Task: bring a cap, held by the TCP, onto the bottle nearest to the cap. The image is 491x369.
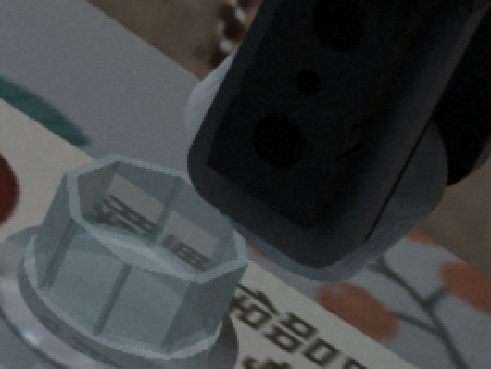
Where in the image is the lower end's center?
[279, 178]
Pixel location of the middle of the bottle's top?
[157, 216]
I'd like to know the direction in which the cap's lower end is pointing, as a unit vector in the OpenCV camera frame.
[-0.62, 0.54, 0.57]
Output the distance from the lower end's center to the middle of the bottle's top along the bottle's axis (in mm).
9.5
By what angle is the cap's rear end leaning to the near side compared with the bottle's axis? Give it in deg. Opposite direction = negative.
5
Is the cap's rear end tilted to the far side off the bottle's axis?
no
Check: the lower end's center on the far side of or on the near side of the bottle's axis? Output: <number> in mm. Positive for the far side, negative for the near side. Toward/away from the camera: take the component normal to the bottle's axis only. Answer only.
4.3
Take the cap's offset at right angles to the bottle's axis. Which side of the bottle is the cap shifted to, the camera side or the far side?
The far side, 4.3 mm.
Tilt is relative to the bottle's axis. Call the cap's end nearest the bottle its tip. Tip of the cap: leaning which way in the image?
Left
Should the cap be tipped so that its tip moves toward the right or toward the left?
Its tip should move toward the right.
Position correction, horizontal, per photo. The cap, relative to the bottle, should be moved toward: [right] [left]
Left
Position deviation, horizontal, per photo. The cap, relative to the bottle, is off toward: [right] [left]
Right
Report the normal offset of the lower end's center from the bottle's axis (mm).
12.0
